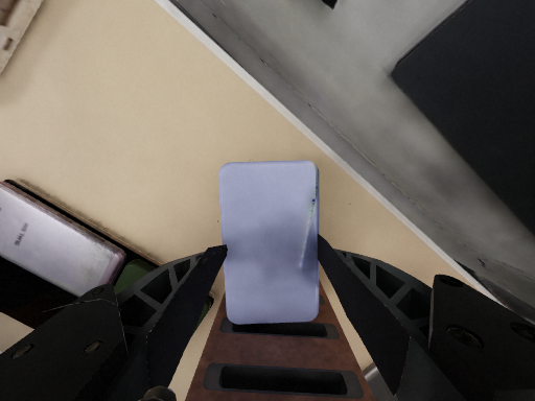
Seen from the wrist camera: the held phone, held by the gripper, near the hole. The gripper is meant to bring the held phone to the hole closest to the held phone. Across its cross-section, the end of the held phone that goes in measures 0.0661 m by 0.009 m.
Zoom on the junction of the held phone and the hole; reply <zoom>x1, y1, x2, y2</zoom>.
<zoom>120, 130, 380, 390</zoom>
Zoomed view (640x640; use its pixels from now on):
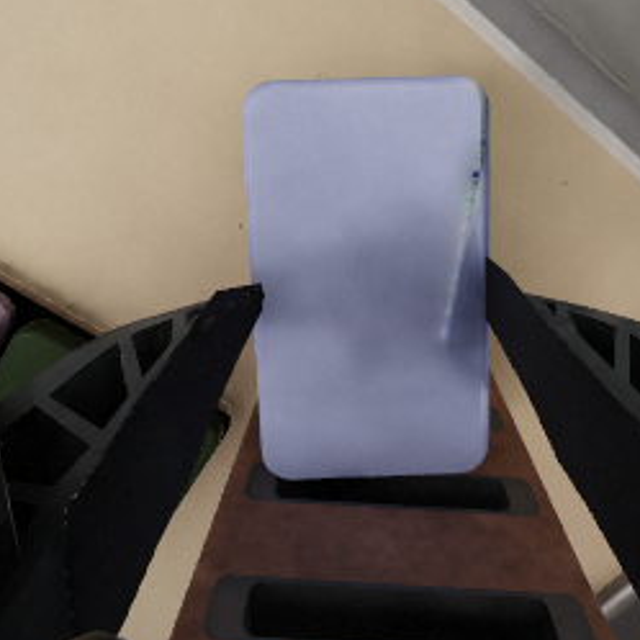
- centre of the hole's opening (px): (391, 488)
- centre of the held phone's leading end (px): (375, 469)
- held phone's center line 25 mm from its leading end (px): (373, 390)
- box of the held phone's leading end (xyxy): [279, 455, 473, 483]
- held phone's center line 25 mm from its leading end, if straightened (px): (380, 393)
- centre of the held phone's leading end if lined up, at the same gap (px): (392, 481)
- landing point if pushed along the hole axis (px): (375, 475)

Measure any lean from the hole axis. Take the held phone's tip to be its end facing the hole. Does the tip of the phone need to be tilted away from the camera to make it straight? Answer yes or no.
yes

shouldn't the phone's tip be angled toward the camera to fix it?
no

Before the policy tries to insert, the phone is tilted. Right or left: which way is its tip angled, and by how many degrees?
Right, 5.2 degrees

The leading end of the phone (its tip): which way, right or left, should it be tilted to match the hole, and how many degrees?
Left, 5.2°

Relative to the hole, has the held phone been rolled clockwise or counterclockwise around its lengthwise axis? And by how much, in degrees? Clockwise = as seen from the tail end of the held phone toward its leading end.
1.2° counterclockwise

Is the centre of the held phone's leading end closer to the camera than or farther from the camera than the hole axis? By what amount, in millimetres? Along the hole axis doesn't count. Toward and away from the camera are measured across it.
3.6 mm farther
